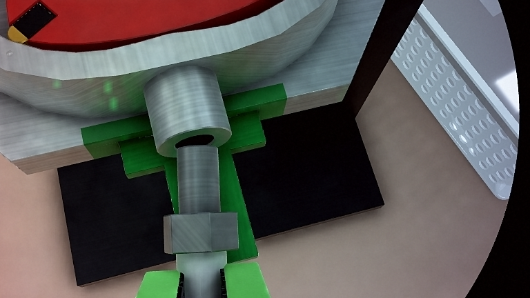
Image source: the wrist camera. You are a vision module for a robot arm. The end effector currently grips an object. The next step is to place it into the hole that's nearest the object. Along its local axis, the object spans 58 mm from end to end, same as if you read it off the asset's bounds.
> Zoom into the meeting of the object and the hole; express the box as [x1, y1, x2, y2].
[100, 78, 320, 298]
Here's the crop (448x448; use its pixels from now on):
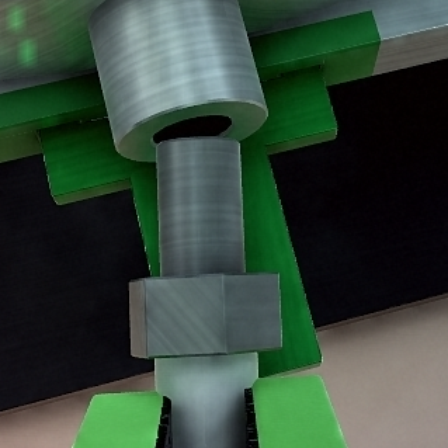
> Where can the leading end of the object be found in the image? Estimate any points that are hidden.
(198, 142)
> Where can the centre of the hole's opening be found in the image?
(192, 132)
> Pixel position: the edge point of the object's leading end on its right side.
(239, 140)
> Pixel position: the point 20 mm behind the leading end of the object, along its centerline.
(204, 310)
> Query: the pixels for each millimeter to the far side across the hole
2.4
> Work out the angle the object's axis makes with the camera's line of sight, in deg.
82
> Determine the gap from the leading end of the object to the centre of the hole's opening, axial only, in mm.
4.3
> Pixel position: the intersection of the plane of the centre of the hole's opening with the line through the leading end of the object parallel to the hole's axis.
(189, 109)
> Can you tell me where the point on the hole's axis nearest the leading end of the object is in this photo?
(200, 163)
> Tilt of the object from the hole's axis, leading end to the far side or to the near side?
near side
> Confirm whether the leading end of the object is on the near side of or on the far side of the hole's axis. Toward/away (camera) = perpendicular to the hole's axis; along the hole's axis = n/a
near side
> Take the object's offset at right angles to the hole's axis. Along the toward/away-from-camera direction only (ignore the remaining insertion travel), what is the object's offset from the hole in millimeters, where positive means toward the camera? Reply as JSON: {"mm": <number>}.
{"mm": 9.0}
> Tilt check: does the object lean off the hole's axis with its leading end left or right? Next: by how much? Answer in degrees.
12° right
